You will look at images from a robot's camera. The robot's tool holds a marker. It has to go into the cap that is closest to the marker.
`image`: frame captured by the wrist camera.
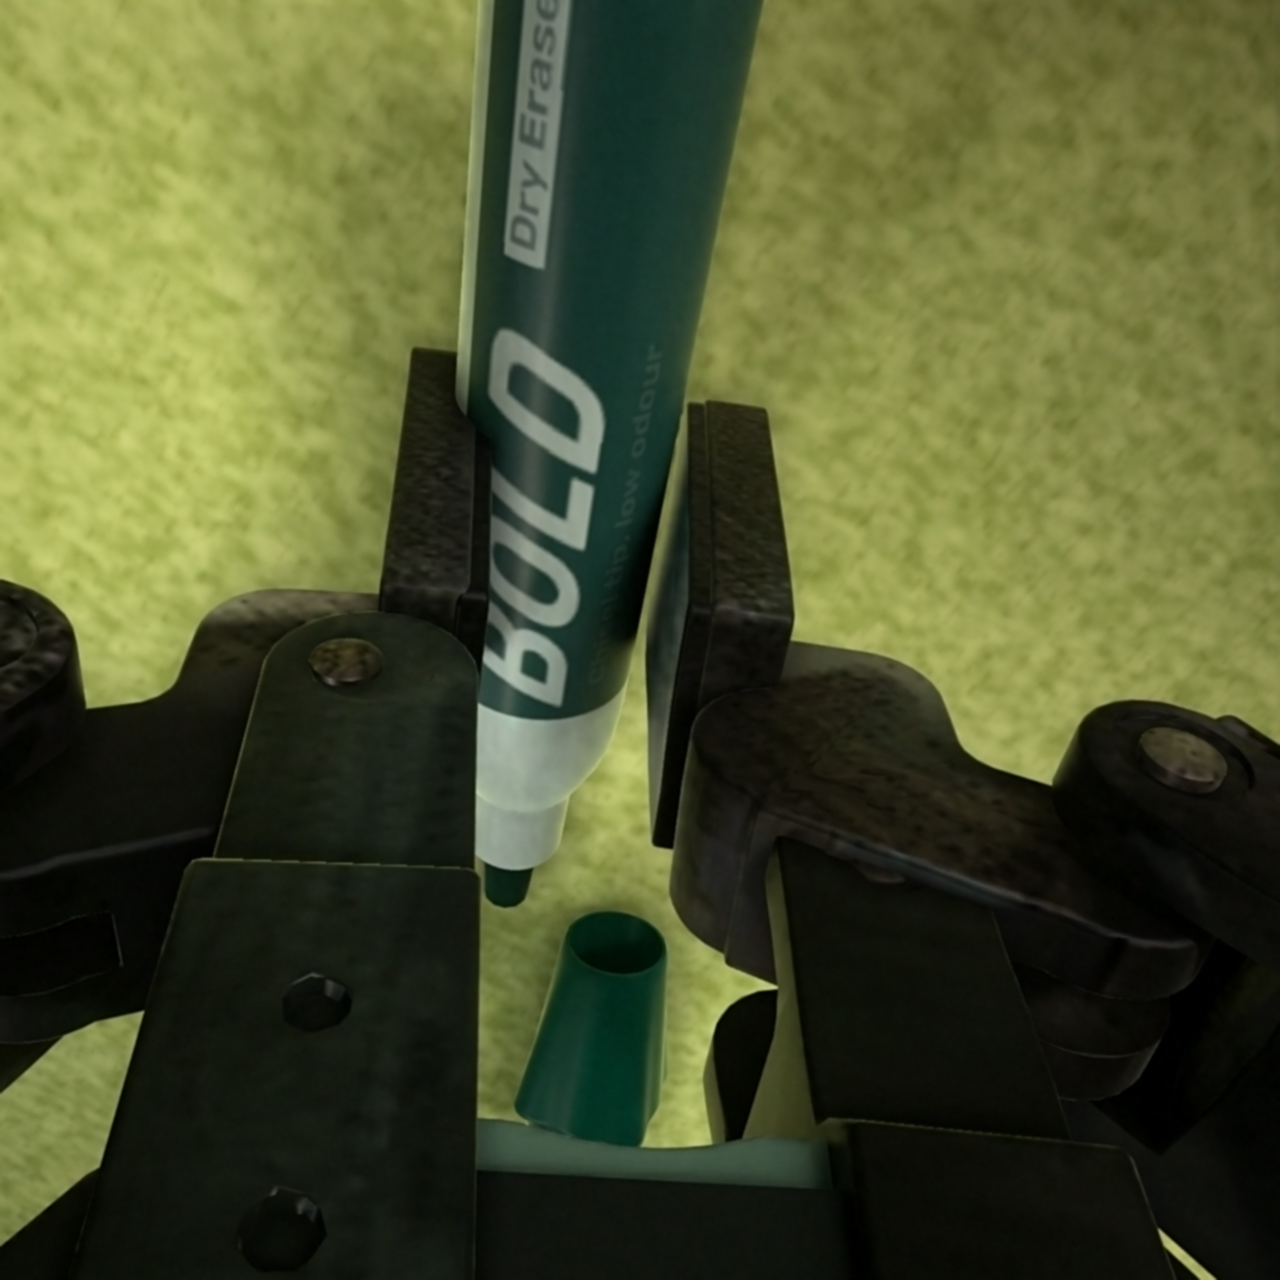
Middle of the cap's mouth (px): (616, 942)
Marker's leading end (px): (504, 901)
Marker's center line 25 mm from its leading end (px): (524, 745)
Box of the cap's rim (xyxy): [570, 913, 662, 973]
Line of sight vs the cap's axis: 52°
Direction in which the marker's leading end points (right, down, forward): [-0.15, 0.74, 0.66]
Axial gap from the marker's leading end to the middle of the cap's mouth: 8.0 mm
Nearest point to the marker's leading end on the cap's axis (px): (625, 886)
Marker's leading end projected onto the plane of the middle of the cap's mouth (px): (497, 958)
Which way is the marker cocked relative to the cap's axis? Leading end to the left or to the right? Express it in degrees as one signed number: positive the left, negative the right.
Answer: 1
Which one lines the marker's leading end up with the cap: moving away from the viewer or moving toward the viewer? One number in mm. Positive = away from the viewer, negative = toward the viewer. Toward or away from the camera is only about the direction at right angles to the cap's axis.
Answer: 5.7
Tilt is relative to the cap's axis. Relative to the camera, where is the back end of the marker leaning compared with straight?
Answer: Toward the camera
